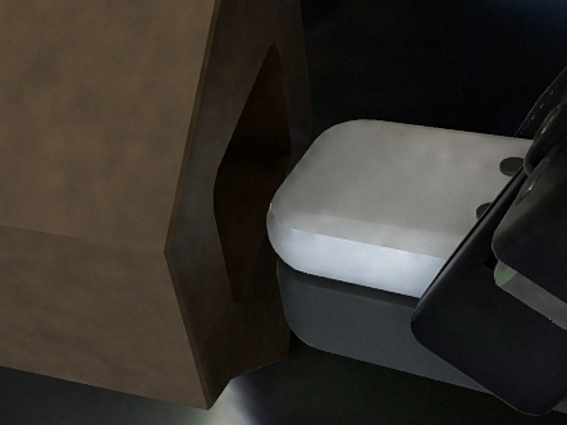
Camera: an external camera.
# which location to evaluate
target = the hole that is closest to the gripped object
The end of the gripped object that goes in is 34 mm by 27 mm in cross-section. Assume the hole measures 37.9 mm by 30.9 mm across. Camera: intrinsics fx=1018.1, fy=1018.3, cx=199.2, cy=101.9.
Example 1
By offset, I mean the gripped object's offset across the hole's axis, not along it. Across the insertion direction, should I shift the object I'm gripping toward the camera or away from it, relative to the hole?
I should shift it toward the camera.
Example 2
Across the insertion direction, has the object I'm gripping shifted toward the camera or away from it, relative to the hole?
It has shifted away from the camera.
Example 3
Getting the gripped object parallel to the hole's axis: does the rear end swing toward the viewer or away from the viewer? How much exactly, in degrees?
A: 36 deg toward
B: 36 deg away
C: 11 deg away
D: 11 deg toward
C
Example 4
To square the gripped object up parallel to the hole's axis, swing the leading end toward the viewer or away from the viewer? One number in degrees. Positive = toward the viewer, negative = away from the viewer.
11
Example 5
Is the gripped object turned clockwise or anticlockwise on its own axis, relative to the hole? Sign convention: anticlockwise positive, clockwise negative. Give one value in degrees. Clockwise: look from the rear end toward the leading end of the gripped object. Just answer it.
-9
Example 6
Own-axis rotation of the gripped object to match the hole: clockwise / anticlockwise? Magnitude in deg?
anticlockwise, 9 deg
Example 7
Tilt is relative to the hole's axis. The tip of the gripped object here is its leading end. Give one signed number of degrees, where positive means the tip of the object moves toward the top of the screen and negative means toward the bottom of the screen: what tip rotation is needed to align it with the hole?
-2
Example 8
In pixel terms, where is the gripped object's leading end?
(300, 222)
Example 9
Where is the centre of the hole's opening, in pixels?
(256, 170)
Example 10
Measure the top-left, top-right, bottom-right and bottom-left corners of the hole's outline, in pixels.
(275, 31), (292, 155), (236, 314), (208, 190)
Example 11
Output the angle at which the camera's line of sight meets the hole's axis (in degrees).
74 deg
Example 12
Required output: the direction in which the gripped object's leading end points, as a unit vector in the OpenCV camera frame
[-0.85, -0.11, 0.51]
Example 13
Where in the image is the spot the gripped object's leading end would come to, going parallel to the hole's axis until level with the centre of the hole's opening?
(261, 216)
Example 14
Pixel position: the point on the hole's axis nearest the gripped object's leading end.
(297, 175)
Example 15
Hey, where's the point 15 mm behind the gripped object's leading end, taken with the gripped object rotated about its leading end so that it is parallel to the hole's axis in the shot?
(386, 234)
